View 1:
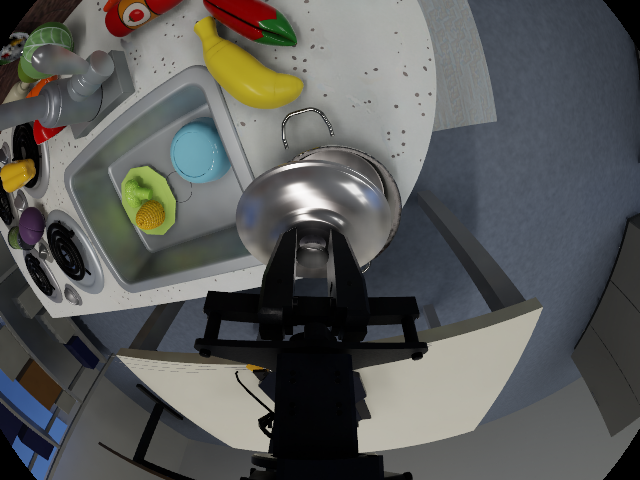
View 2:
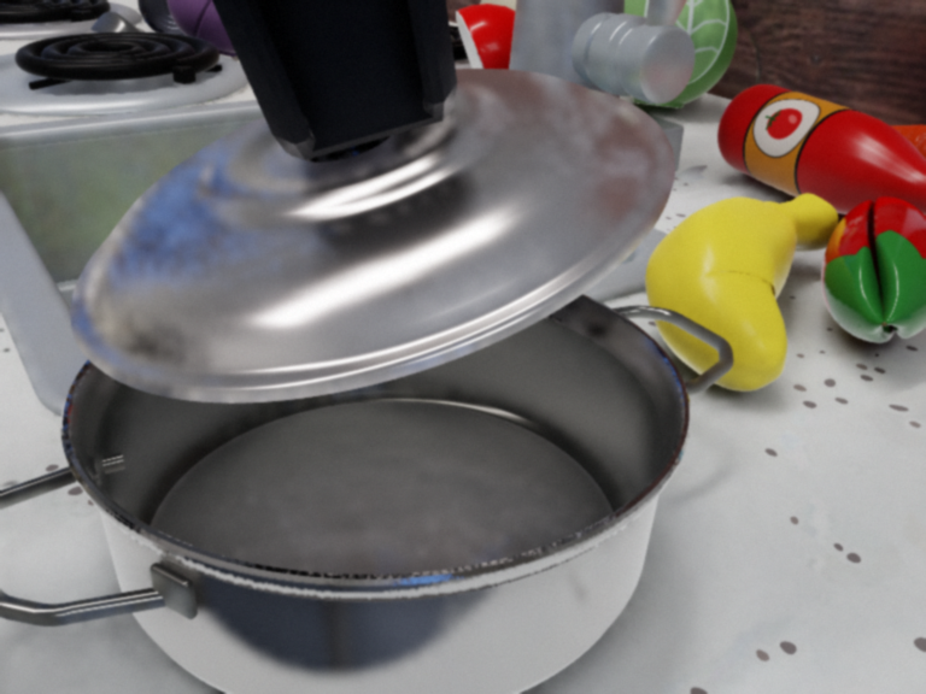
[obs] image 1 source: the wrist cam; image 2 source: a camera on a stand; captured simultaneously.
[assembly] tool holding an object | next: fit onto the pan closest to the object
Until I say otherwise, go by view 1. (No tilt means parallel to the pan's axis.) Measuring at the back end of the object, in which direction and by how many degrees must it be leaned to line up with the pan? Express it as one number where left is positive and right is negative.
+4°
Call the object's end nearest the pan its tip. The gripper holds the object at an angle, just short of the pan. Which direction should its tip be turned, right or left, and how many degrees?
Right, 4 degrees
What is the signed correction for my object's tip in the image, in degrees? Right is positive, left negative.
4°
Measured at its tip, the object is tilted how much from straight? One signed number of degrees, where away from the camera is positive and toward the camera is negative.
-16°
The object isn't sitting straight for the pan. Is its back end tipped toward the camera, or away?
Away
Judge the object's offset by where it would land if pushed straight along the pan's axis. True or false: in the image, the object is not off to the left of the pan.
False
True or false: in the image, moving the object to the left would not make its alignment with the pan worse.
False
